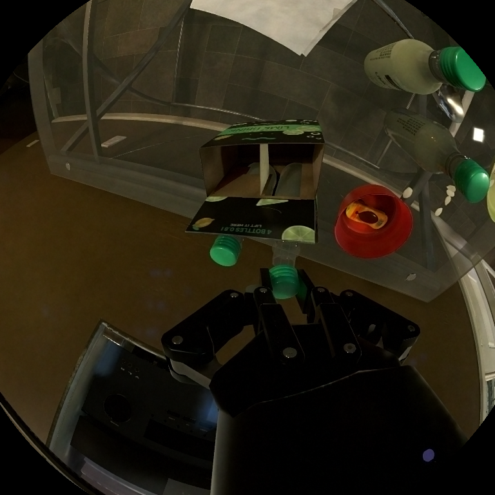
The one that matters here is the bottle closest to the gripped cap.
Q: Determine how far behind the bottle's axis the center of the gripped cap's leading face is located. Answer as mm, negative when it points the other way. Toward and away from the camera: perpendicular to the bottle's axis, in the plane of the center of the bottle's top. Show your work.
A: Leading end at [282, 274], bottle at [283, 262]
Gap along the axis ≈ 8.6 mm
Pushed straight on, it lands at [283, 266]
Its miss has a component of 3.4 px away from the viewer
Scale that way ≈ 0.74 px/mm
Offset = 3.4 / 0.74 = 4.6 mm
So: 4.6
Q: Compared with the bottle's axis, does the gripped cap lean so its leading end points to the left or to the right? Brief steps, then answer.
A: Leading end at [282, 274]
10 mm back along its center line: [283, 284]
If it were straight, that would be at [280, 284]
The difference has a component of 3.1 px to the right
At about 1.24 px/mm, that's 3.1 / 1.24 = 2.5 mm
Its tail end leans asin(2.5 / 10) = 14° that way, so its leading end points to the left
So: Left
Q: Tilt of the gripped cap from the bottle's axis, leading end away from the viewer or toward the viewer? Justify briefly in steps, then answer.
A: Leading end at [282, 274]
10 mm back along its center line: [283, 284]
If it were straight, that would be at [280, 284]
The difference has a component of 0.5 px toward the viewer
At about 0.69 px/mm, that's 0.5 / 0.69 = 0.7 mm
Its tail end leans asin(0.7 / 10) = 4° that way, so its leading end points away from the viewer
So: Away
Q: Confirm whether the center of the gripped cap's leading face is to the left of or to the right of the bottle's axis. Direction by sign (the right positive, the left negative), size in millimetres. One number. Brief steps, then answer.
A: Leading end at [282, 274], bottle at [283, 262]
Gap along the axis ≈ 8.6 mm
Pushed straight on, it lands at [283, 266]
Its miss has a component of 0.8 px to the right
Scale that way ≈ 1.17 px/mm
Offset = 0.8 / 1.17 = 0.7 mm
So: 0.7
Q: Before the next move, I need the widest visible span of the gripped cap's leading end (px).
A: 31 px
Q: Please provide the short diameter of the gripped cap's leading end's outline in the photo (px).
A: 19 px
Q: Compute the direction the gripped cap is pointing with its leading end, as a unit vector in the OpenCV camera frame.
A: [0.01, -0.69, 0.73]
